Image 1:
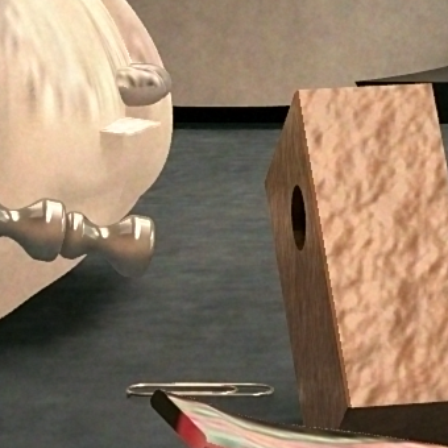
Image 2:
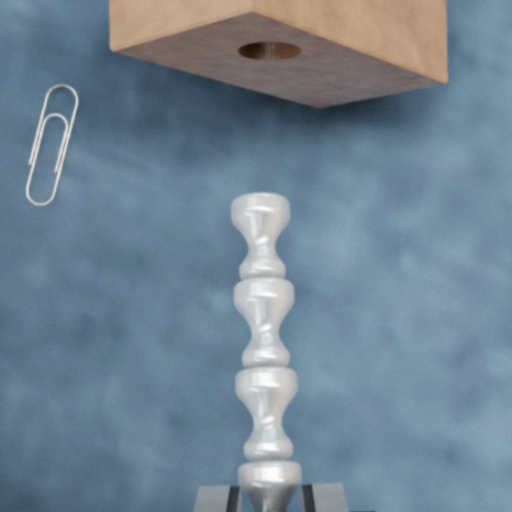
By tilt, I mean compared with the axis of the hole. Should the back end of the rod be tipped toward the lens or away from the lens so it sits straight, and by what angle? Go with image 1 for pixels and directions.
Away from the lens, 4°
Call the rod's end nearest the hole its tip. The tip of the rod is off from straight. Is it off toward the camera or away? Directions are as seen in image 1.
away
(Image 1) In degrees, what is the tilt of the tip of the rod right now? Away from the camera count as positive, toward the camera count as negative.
+4°
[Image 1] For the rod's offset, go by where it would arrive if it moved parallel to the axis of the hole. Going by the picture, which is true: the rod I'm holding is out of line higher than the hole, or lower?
lower
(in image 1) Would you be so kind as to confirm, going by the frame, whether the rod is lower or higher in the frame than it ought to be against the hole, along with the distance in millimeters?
Lower, 3.9 mm
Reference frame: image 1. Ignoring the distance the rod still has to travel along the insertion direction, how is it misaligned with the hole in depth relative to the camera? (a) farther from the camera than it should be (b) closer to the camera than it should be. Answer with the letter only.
a
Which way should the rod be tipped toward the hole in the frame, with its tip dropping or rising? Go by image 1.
rising
